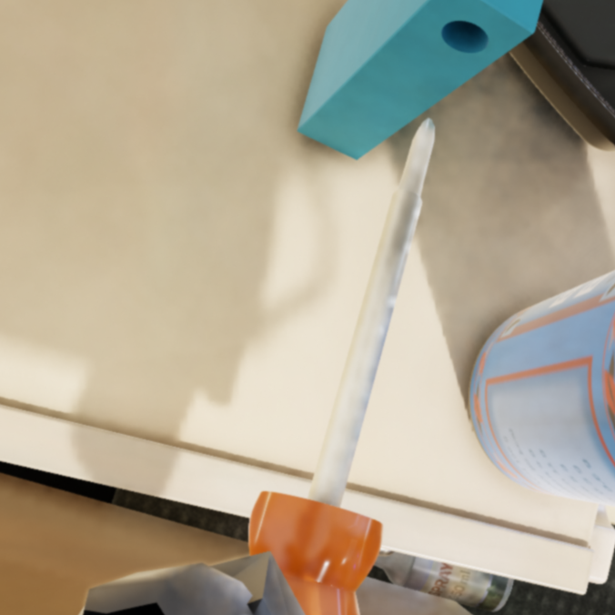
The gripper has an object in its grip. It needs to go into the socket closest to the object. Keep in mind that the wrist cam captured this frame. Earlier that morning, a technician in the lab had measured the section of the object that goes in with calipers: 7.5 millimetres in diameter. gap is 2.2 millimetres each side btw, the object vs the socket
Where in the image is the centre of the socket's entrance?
(464,37)
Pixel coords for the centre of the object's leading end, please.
(429,119)
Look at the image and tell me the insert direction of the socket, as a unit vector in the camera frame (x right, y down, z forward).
[0.26, -0.96, 0.06]
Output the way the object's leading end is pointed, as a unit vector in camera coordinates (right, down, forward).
[0.25, -0.95, 0.20]
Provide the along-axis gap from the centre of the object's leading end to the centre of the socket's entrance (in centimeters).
2.07 cm
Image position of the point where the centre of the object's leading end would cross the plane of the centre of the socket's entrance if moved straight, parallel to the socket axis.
(450,41)
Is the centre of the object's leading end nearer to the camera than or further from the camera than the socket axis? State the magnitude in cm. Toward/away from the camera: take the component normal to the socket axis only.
further, 0.31 cm
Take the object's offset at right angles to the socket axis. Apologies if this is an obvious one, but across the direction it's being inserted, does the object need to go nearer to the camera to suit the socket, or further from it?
nearer
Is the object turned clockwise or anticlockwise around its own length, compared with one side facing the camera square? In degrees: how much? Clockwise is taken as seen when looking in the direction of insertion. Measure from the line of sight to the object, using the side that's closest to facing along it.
clockwise, 10.8°
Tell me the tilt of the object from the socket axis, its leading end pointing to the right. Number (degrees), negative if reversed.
-0.1
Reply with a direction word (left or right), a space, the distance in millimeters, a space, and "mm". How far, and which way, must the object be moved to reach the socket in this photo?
right 3.1 mm
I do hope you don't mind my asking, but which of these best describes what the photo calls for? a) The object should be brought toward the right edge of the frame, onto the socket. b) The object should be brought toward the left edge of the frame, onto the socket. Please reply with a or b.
a
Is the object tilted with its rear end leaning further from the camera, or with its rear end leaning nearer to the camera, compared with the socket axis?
nearer
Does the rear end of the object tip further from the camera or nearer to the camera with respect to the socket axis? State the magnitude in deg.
nearer, 7.9°
